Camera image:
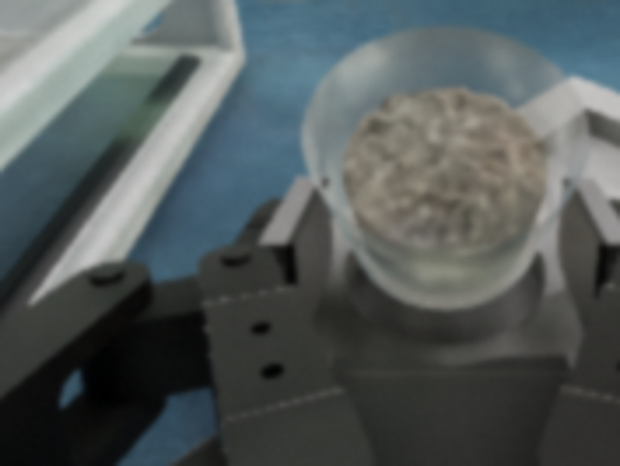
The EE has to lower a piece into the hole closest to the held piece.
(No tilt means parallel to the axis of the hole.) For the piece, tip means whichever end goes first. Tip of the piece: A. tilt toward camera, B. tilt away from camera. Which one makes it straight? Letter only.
A
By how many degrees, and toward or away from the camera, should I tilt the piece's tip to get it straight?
19 degrees, toward the camera.
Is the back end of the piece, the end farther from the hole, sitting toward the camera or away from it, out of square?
Toward the camera
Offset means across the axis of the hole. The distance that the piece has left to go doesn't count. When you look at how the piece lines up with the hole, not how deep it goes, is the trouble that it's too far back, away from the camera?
Yes
